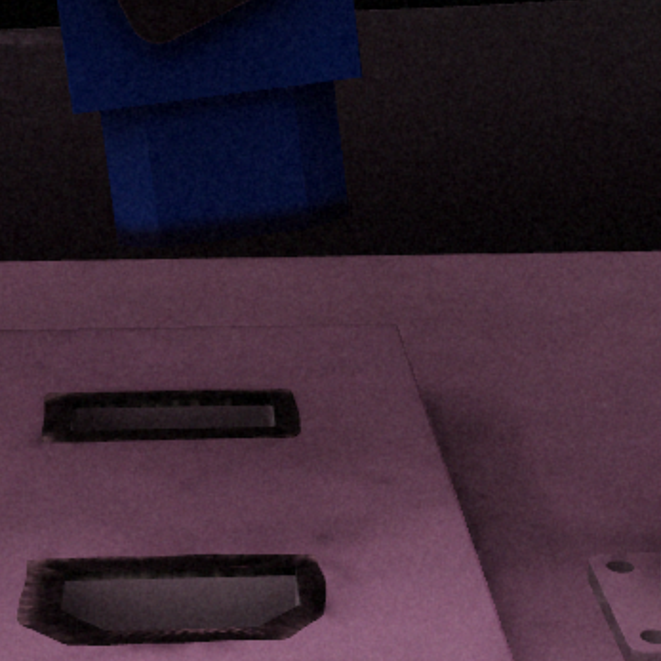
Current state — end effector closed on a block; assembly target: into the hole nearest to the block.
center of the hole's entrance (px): (180, 598)
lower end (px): (233, 228)
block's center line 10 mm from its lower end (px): (216, 97)
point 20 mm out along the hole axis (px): (177, 352)
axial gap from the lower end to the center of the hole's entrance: 27.6 mm
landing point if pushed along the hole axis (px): (235, 560)
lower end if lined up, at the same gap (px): (176, 253)
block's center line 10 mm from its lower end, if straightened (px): (232, 99)
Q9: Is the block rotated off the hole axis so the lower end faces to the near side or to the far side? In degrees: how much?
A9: 7.0 degrees to the near side
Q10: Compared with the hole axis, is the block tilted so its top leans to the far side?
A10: yes
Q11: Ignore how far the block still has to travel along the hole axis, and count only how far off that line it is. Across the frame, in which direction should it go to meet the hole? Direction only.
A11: left
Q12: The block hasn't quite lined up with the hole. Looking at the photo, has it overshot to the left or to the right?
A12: It has overshot to the right.
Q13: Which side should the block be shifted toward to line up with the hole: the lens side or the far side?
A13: the lens side
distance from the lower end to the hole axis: 7.5 mm
